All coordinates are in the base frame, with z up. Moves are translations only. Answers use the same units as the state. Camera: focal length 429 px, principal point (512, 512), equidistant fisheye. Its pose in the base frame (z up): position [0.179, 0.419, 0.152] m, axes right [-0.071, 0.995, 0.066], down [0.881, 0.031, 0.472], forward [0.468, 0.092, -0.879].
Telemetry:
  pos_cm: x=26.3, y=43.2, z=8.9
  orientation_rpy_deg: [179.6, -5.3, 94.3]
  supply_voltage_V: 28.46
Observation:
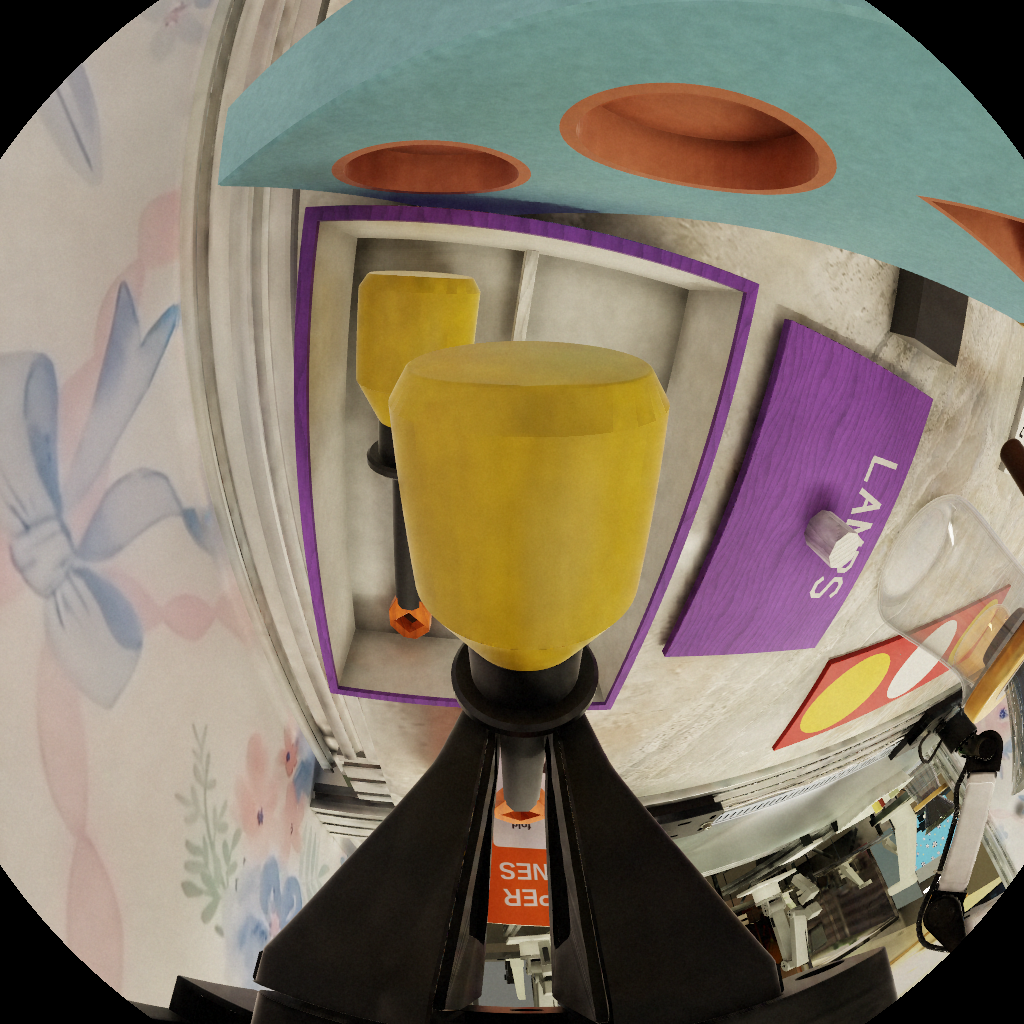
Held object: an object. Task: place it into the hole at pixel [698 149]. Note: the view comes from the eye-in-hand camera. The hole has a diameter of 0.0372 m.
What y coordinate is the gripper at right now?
43.2 cm
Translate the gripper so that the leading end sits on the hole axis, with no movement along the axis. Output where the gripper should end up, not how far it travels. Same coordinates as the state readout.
x=26.3, y=45.6, z=8.0
